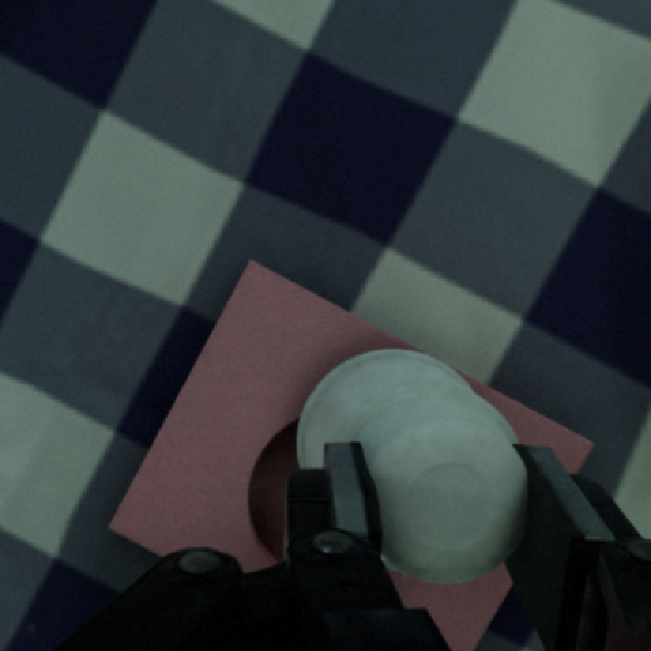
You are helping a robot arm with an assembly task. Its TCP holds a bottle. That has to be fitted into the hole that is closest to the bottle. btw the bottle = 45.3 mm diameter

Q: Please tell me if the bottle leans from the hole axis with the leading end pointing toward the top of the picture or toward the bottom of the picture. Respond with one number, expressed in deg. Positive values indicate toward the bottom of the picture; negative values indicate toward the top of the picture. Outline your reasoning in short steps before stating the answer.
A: Leading end at (390, 442)
50 mm back along its center line: (427, 481)
If it were straight, that would be at (427, 471)
The difference has a component of 9.9 px toward the bottom of the picture
At about 5.29 px/mm, that's 9.9 / 5.29 = 1.9 mm
Its rear end leans asin(1.9 / 50) = 2° that way, so its leading end points toward the top of the picture
Final answer: -2
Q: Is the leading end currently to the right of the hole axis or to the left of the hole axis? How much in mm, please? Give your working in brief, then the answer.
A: Leading end at (390, 442), hole at (342, 502)
Gap along the axis ≈ 3.4 mm
Pushed straight in, it lands at (388, 441)
Its miss has a component of 44.9 px right
Scale that way ≈ 4.1 px/mm
Offset = 44.9 / 4.1 = 11.0 mm
Final answer: 11.0 mm right
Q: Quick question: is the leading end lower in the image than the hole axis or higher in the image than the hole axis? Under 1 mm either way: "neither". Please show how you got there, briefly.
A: Leading end at (390, 442), hole at (342, 502)
Gap along the axis ≈ 3.4 mm
Pushed straight in, it lands at (388, 441)
Its miss has a component of 61.6 px toward the top of the picture
Scale that way ≈ 4.03 px/mm
Offset = 61.6 / 4.03 = 15.3 mm
Final answer: Higher
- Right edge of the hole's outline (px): (439, 503)
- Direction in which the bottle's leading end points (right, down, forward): [0.07, -0.12, 0.99]
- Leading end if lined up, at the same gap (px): (343, 504)
